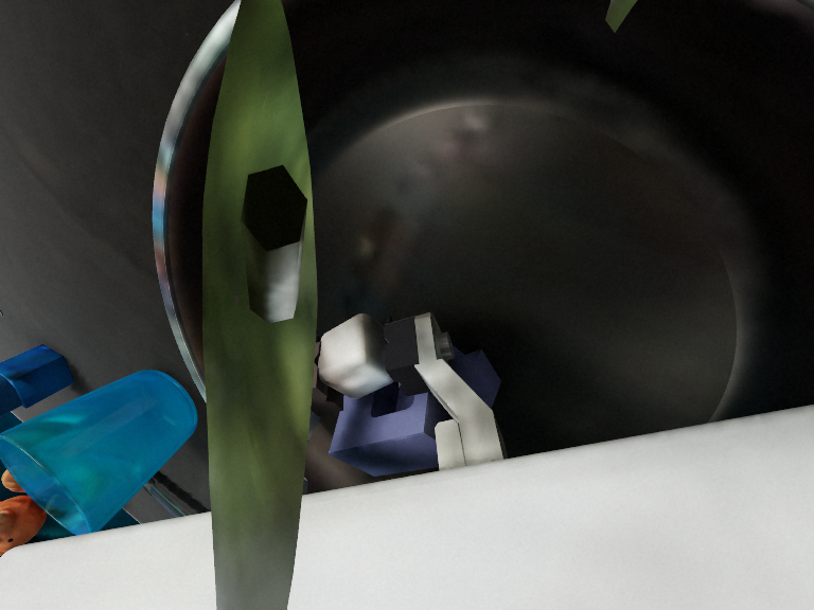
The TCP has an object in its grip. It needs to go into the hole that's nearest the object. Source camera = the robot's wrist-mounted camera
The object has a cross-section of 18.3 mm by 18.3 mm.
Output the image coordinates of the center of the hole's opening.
(395, 386)
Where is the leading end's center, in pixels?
(378, 369)
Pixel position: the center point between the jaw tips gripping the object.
(362, 340)
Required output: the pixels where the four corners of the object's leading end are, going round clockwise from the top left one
(358, 358), (399, 337), (401, 381), (356, 402)
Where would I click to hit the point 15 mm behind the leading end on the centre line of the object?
(345, 347)
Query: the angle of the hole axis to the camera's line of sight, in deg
54 degrees
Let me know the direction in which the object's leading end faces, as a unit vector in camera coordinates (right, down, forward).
[0.60, 0.52, 0.61]
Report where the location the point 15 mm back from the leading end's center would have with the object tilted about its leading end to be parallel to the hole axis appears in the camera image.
(343, 345)
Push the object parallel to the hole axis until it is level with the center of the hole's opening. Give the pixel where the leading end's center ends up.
(397, 382)
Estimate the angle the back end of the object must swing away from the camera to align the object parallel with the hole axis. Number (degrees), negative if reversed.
7
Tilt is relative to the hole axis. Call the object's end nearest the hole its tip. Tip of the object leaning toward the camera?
No
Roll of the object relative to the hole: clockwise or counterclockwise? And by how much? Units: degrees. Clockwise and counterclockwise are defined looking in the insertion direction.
Counterclockwise, 10 degrees
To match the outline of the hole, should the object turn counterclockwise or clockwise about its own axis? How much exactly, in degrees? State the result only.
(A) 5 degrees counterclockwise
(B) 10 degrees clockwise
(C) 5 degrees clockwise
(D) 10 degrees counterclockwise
B
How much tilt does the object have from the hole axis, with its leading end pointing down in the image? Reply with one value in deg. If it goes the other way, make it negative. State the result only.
-1
